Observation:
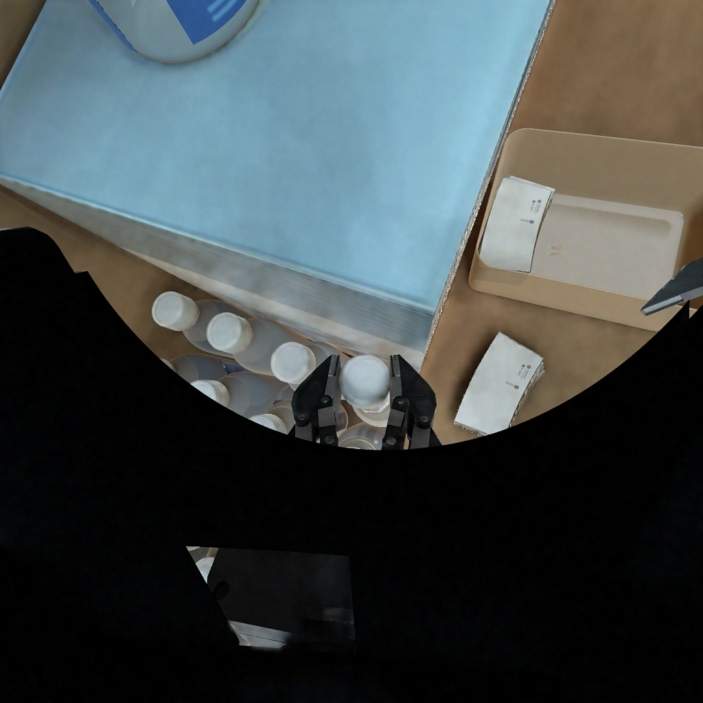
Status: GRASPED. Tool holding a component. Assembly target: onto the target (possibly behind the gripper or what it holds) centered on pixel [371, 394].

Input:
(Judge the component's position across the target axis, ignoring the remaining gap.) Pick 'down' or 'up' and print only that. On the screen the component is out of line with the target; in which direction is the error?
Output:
up

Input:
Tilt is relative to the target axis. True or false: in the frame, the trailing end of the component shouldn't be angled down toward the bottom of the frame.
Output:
False

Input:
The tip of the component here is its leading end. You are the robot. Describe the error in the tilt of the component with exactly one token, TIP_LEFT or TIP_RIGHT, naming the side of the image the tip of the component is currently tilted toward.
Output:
TIP_LEFT

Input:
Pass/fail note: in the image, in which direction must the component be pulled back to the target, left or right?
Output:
Right
